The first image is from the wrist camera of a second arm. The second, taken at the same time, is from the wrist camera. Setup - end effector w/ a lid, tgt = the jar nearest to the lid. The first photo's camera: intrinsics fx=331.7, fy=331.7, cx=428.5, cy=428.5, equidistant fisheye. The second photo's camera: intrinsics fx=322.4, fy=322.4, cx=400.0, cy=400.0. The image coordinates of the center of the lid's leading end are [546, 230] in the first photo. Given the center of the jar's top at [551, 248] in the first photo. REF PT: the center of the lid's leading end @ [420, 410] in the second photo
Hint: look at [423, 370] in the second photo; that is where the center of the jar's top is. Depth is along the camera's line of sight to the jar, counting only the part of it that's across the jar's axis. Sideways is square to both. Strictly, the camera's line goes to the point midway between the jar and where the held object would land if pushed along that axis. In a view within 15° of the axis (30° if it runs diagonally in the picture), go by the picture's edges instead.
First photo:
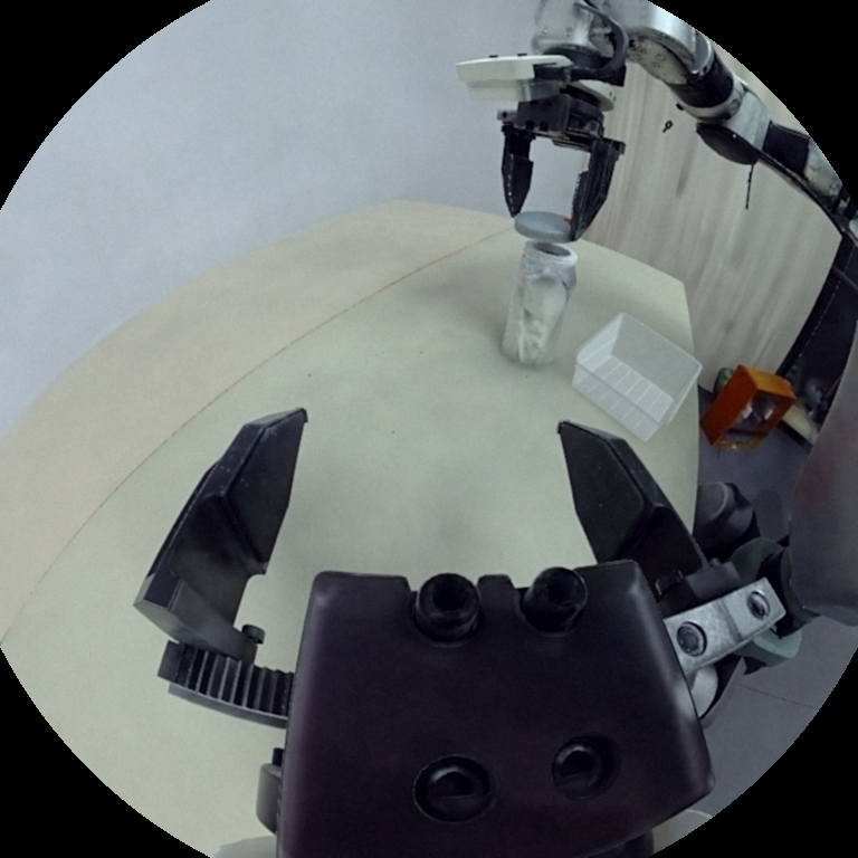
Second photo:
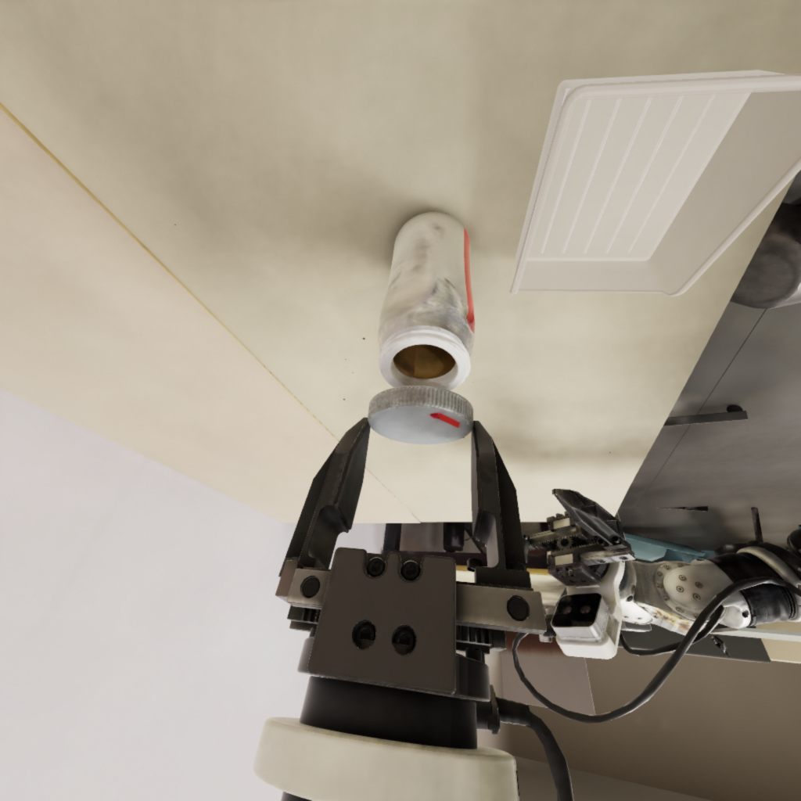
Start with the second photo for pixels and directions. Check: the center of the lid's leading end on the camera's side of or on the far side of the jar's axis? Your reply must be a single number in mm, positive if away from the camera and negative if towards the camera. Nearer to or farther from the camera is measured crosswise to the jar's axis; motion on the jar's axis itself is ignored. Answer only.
11.4

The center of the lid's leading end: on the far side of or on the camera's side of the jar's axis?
far side

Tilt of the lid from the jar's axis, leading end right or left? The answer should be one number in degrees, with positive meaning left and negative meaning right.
1

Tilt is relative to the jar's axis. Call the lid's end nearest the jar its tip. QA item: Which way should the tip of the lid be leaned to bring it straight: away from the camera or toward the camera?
The tip should be leaned 9° away from the camera.

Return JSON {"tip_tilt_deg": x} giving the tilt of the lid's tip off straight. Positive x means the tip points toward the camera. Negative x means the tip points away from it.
{"tip_tilt_deg": 9}
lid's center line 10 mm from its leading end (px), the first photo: [547, 219]
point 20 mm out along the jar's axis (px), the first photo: [555, 225]
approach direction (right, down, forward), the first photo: [-0.02, 0.65, 0.76]
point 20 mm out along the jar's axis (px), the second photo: [420, 403]
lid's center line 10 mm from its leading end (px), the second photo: [419, 429]
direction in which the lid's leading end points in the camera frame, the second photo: [0.08, -0.89, 0.45]
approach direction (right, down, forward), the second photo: [0.09, -0.81, 0.58]
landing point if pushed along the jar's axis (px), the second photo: [422, 384]
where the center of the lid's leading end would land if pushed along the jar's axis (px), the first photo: [543, 249]
